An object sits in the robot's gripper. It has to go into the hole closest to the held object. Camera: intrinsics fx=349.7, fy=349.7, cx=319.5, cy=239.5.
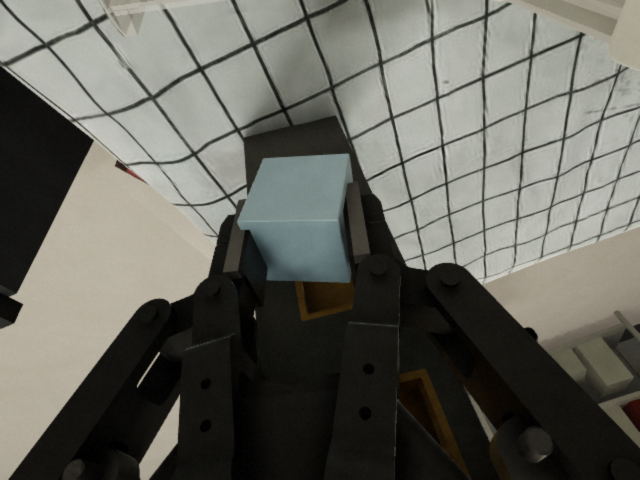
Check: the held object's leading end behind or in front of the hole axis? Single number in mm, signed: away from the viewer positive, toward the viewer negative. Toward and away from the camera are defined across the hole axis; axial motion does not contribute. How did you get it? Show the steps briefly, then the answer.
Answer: Leading end at [314, 247], hole at [338, 271]
Gap along the axis ≈ 23.5 mm
Pushed straight in, it lands at [321, 279]
Its miss has a component of 4.5 px toward the viewer
Scale that way ≈ 1.65 px/mm
Offset = 4.5 / 1.65 = 2.7 mm
Answer: -2.7

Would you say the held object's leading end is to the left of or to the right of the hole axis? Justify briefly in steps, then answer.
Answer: Leading end at [314, 247], hole at [338, 271]
Gap along the axis ≈ 23.5 mm
Pushed straight in, it lands at [321, 279]
Its miss has a component of 18.1 px to the left
Scale that way ≈ 2.06 px/mm
Offset = 18.1 / 2.06 = 8.8 mm
Answer: Left

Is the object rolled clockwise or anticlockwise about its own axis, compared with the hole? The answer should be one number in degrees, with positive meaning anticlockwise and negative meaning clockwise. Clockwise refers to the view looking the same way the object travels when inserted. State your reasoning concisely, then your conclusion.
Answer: Across its leading end, its midline runs from [275, 247] to [354, 247]
Matched to the hole, that would run from [274, 257] to [353, 237]
So it's rolled about 20° clockwise
Answer: -20

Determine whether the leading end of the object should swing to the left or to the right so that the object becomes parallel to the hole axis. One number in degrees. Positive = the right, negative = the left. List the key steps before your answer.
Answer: Leading end at [314, 247]
30 mm back along its center line: [299, 195]
If it were straight, that would be at [301, 194]
The difference has a component of 2.9 px to the left
At about 2.7 px/mm, that's 2.9 / 2.7 = 1.1 mm
Its rear end leans asin(1.1 / 30) = 2° that way, so its leading end points to the right
Answer: -2

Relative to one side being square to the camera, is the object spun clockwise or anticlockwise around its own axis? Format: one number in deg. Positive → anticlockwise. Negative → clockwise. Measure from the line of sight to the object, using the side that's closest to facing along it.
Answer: -22

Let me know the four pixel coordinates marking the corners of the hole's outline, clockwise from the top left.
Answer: [295, 251], [365, 235], [388, 294], [306, 314]

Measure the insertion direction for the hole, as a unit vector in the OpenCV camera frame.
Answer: [0.14, 0.67, 0.73]

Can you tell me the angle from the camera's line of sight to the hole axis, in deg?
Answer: 38 deg

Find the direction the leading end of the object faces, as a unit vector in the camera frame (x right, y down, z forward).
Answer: [0.17, 0.65, 0.74]

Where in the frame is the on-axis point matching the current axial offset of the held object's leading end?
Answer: [332, 239]

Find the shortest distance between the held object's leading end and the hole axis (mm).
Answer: 9.2 mm

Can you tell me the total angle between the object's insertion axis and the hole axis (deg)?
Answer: 2 deg
